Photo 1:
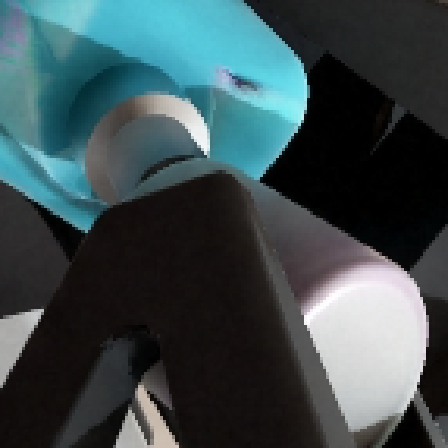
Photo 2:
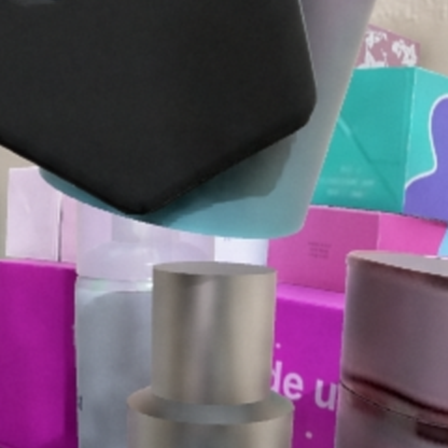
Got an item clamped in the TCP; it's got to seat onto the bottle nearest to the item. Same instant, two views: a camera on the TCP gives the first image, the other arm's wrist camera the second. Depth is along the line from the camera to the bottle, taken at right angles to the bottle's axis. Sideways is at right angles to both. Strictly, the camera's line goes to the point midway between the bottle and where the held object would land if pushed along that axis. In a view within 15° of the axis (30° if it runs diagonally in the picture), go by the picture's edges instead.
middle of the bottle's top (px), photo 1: (177, 201)
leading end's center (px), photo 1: (177, 262)
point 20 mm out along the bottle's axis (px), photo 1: (241, 305)
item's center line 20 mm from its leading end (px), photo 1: (311, 359)
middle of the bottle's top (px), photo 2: (214, 267)
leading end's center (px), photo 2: (172, 187)
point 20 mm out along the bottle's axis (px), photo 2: (220, 25)
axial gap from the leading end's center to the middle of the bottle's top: 6.6 mm
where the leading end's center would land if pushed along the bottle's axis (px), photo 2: (171, 267)
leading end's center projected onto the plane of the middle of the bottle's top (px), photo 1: (159, 229)
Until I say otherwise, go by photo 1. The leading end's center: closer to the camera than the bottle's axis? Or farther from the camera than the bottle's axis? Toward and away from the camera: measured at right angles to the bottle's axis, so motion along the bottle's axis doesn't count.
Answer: farther
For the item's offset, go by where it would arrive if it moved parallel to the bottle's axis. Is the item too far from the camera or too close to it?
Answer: Too far from the camera, by 1.8 mm.
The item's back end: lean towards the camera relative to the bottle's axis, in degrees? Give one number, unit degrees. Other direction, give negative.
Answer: -9
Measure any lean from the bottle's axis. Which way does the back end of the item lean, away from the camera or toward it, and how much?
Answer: Away from the camera, 9 degrees.
